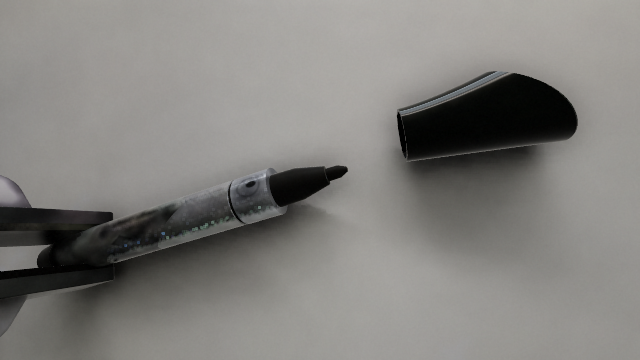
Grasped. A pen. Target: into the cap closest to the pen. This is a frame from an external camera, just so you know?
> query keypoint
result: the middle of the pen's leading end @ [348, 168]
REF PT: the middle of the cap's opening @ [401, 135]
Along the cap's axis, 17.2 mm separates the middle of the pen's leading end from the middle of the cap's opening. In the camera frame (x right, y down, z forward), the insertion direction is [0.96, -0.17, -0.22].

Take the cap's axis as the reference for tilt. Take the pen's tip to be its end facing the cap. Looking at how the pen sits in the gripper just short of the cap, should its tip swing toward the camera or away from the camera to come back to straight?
Its tip should swing 2.3° toward the camera.

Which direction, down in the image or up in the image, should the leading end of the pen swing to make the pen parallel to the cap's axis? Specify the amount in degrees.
6.9° down

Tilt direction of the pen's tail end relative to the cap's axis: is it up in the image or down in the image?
Down

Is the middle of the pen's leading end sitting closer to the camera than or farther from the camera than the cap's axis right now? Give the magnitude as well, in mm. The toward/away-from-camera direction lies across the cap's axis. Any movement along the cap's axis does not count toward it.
Unclear from this view: probably between 4.0 mm closer and 7.0 mm farther. A closer look or another angle would help.

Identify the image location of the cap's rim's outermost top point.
[398, 112]

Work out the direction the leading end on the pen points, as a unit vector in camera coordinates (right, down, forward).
[0.94, -0.29, -0.19]

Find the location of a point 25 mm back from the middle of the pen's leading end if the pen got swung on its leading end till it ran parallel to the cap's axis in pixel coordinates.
[272, 182]

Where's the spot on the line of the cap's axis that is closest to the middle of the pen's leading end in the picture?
[344, 147]

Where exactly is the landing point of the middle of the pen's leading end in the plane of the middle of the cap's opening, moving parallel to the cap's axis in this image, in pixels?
[406, 157]
